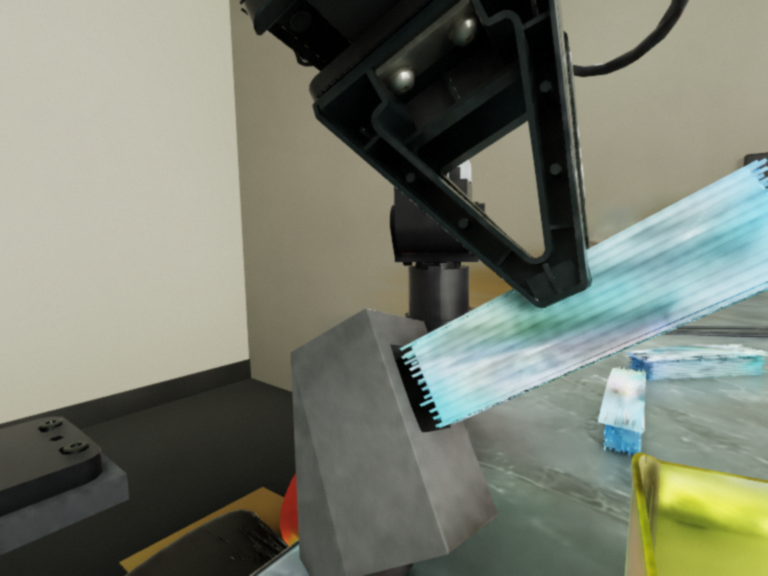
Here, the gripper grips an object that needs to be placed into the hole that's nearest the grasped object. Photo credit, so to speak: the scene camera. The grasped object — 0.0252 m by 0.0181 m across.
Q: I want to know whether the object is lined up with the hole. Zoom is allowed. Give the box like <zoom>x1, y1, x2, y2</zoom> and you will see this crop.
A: <zoom>298, 106, 768, 576</zoom>
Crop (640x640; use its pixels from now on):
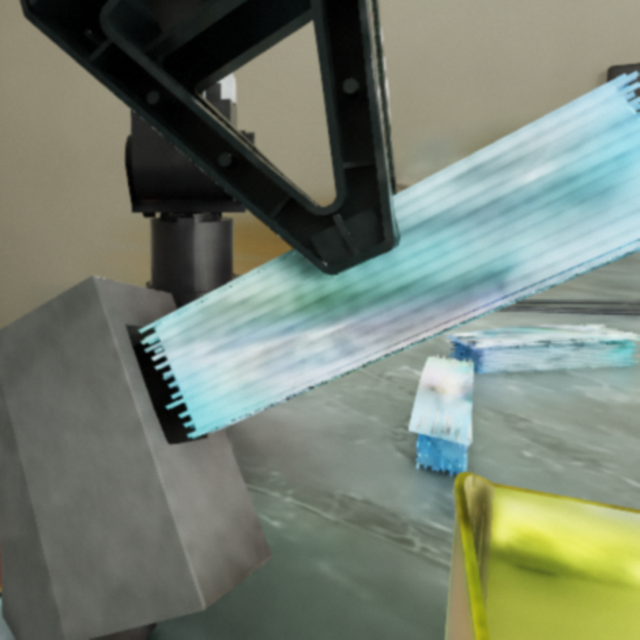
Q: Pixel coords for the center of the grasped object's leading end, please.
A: (174, 383)
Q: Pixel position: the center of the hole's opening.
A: (167, 382)
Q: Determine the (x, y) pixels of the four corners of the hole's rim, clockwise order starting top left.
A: (124, 324), (168, 329), (208, 437), (166, 446)
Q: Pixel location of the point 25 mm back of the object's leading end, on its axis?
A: (272, 337)
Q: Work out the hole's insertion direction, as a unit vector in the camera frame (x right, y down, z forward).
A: [-0.78, 0.47, 0.42]
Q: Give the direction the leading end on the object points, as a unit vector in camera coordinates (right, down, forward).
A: [-0.78, 0.48, 0.40]
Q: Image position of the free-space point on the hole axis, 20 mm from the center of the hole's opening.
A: (241, 348)
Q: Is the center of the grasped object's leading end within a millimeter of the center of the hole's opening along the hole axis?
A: no
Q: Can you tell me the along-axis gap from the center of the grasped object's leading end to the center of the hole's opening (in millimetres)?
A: 3.0
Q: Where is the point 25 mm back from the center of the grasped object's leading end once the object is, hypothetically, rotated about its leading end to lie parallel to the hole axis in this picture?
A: (272, 339)
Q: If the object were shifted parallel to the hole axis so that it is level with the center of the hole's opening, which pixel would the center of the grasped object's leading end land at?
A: (163, 388)
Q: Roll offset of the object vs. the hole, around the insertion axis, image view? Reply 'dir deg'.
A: ccw 2
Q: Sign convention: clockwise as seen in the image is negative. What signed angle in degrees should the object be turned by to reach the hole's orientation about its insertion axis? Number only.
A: -2
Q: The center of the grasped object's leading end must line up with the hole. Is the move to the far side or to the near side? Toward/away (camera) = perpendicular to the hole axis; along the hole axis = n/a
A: far side
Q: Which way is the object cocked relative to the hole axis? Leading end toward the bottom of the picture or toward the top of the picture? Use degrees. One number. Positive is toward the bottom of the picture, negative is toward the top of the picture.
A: 1
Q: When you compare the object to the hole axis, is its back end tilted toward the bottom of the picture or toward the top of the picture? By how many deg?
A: 1° up
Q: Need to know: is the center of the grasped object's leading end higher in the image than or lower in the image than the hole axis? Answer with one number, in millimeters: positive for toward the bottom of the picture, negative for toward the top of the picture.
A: 0.9
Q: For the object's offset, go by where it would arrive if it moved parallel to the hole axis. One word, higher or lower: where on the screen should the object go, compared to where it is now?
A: higher
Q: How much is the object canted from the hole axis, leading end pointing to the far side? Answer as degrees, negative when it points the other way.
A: -1
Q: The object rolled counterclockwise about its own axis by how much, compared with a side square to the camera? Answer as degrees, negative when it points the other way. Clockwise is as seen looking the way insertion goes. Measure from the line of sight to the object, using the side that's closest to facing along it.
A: -8
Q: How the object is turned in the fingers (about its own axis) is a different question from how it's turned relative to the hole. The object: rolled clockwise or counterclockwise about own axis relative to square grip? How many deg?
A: 8° clockwise
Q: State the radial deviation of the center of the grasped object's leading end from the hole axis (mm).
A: 3.3
